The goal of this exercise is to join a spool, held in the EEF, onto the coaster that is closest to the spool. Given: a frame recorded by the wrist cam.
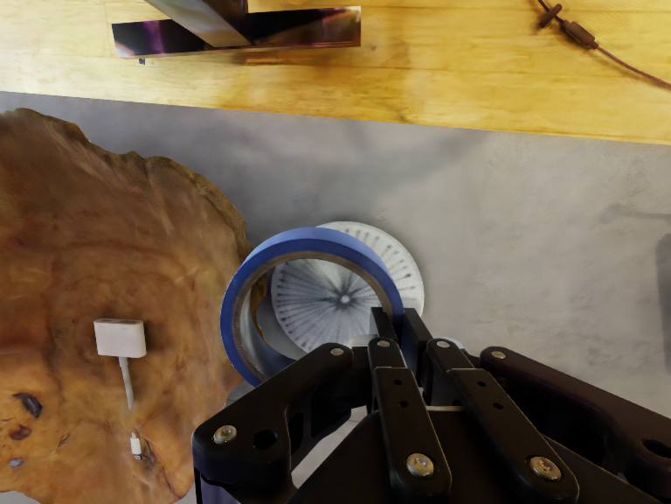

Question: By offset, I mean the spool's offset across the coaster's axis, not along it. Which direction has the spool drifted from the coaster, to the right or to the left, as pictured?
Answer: It has drifted to the left.
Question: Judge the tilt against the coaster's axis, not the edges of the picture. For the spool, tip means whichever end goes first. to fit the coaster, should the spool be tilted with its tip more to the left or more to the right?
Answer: right
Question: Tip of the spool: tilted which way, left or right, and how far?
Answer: 7° to the left
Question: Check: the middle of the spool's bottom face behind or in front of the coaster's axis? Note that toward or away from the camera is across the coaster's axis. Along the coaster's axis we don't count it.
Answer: in front
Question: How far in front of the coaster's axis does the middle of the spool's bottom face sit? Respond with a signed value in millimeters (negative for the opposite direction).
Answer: 5
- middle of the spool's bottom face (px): [314, 307]
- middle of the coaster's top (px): [345, 298]
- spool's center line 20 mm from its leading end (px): [312, 325]
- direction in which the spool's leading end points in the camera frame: [0.00, -0.30, 0.95]
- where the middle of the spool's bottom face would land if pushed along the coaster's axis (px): [323, 285]
